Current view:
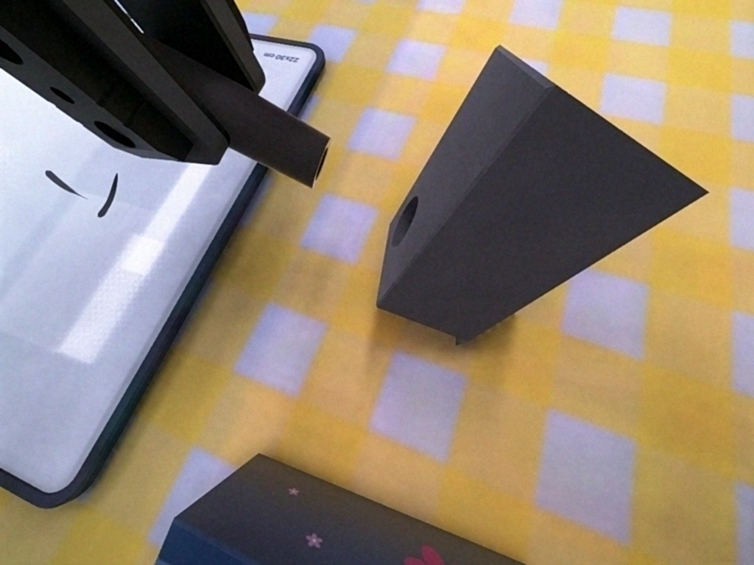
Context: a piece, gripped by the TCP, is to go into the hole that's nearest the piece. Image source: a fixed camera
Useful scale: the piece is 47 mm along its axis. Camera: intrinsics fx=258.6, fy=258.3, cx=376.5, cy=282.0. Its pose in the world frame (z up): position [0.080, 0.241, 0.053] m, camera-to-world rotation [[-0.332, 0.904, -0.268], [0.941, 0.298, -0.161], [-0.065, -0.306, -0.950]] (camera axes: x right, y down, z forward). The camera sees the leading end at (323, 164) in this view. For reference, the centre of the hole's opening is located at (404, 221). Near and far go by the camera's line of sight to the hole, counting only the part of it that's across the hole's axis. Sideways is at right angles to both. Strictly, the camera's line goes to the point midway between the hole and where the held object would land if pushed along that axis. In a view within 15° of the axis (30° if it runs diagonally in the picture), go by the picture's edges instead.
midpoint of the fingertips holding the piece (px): (195, 95)
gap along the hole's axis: 28 mm
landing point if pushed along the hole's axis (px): (408, 205)
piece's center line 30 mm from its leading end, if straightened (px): (214, 111)
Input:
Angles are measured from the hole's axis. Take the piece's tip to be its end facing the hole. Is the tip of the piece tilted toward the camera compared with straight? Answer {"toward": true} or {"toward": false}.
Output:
{"toward": false}
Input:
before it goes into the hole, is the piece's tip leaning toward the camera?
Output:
no
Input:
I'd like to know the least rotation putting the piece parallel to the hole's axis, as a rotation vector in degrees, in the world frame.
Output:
[5, 0, -1]
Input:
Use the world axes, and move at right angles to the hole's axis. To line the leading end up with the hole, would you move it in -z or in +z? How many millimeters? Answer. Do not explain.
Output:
+z, 2 mm
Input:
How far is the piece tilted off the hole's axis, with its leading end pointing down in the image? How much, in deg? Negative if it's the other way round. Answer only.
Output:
+2
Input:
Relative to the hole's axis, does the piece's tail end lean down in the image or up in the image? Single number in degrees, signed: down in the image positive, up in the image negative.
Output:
-2
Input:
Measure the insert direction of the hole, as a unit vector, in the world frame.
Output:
[-0.03, 0.92, -0.38]
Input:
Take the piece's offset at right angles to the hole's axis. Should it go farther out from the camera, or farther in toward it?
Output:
Farther in toward the camera, 5 mm.
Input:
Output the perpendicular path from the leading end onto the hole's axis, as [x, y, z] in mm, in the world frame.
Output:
[6.9, 0.9, 1.7]
